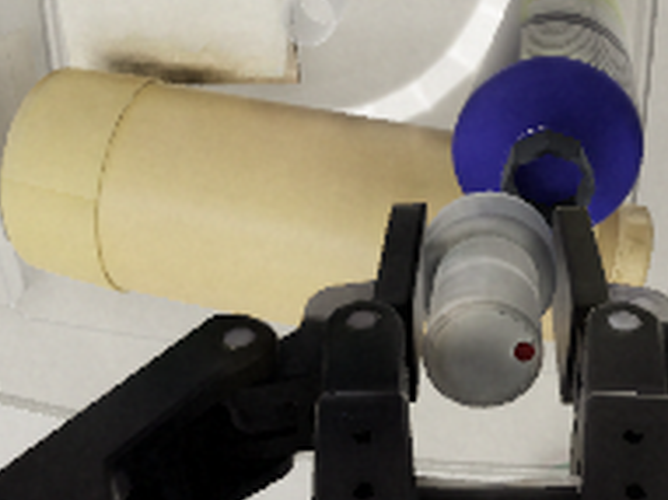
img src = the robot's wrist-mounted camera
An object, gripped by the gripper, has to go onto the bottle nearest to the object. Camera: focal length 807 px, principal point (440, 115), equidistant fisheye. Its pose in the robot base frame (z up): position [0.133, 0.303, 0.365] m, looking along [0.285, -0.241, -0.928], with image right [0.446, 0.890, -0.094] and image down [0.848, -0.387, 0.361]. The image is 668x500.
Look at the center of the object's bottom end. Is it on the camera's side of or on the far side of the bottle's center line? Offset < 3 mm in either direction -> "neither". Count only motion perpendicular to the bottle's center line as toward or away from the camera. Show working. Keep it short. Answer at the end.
Leading end at (487, 255), bottle at (548, 191)
Gap along the axis ≈ 29.5 mm
Pushed straight on, it lands at (493, 192)
Its miss has a component of 0.8 px away from the camera
Scale that way ≈ 3.72 px/mm
Offset = 0.8 / 3.72 = 0.2 mm
=> neither
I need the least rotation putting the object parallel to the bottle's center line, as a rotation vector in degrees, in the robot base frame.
[8, 9, 0]
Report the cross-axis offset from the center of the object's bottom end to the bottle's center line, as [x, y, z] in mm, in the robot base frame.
[5.4, 12.2, 0.0]
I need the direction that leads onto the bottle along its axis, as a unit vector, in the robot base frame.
[0.00, 0.00, -1.00]
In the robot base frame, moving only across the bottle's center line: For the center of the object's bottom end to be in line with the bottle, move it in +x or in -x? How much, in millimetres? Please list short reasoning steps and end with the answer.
Move right ≈ 13.3 mm, along [0.42, 0.91, 0.00]
Move away from the camera ≈ -0.2 mm, along [0.91, -0.42, 0.00]
x: 13.3 × 0.42 + -0.2 × 0.91 = 5.4 mm
=> +x, 5.4 mm
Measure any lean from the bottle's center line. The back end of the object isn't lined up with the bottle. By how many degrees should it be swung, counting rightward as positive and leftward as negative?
-4°
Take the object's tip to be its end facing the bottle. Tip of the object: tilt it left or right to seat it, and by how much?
Right by 4°
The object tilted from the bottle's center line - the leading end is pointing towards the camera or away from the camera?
away
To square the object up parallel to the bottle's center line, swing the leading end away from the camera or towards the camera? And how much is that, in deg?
towards, 12°
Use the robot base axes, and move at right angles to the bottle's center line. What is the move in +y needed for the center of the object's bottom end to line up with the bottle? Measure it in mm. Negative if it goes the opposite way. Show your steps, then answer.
Move right ≈ 13.3 mm, along [0.42, 0.91, 0.00]
Move away from the camera ≈ -0.2 mm, along [0.91, -0.42, 0.00]
y: 13.3 × 0.91 + -0.2 × -0.42 = 12.2 mm
=> +12.2
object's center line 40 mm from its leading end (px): (492, 336)
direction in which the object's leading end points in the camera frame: [0.04, -0.16, 0.99]
